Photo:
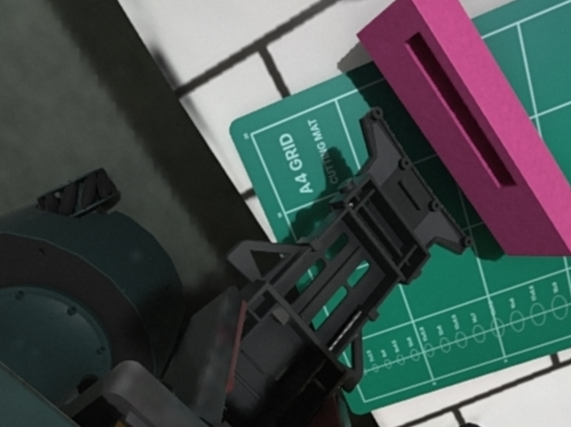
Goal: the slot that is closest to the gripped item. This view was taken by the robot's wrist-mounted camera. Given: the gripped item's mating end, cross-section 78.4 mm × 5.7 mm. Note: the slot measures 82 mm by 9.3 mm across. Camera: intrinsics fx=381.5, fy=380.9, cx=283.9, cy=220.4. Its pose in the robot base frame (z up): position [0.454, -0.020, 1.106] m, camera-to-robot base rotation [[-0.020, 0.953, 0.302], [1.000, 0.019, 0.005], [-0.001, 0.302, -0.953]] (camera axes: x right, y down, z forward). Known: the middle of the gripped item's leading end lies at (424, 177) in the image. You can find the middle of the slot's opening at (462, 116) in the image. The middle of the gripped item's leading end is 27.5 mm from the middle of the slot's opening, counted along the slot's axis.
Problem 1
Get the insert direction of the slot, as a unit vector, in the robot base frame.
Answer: [-0.54, 0.64, -0.54]
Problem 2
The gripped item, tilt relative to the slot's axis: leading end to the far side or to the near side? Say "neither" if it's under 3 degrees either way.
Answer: neither
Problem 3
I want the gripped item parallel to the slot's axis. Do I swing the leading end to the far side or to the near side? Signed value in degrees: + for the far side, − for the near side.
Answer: 0
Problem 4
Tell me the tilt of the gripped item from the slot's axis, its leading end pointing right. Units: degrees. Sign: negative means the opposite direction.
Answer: +1
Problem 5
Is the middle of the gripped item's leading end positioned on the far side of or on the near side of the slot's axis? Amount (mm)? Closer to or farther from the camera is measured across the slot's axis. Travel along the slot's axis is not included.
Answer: Far side, 14.1 mm
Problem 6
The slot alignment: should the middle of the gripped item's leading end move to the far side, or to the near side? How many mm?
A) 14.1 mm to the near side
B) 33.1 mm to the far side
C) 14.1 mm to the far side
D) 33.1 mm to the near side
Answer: A
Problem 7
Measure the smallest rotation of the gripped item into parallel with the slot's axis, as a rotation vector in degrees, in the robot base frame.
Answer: [-1, 0, 1]
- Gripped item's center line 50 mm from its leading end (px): (356, 254)
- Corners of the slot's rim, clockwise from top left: (402, 42), (419, 31), (518, 185), (498, 188)
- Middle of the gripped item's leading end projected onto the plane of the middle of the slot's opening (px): (454, 141)
